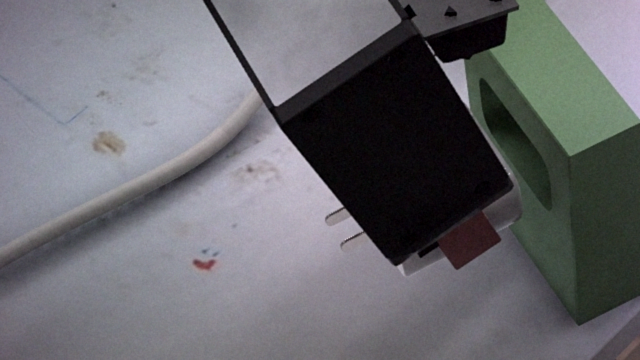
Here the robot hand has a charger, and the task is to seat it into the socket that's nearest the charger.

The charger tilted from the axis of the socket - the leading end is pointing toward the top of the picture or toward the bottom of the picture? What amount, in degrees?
1° up
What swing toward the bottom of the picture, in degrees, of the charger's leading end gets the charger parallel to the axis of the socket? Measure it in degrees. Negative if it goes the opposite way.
1
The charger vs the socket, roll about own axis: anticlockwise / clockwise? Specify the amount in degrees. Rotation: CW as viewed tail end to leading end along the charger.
2° clockwise
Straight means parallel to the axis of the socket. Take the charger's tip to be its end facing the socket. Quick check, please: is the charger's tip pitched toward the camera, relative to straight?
Yes
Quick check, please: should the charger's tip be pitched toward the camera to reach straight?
No
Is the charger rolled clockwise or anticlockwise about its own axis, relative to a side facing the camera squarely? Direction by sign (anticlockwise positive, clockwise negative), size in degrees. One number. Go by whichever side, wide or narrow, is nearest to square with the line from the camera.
32
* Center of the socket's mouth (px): (515,144)
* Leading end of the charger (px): (492,155)
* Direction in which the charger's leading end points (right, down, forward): [0.89, -0.45, 0.10]
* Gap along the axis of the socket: 9.1 mm
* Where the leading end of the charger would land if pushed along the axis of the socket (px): (515,145)
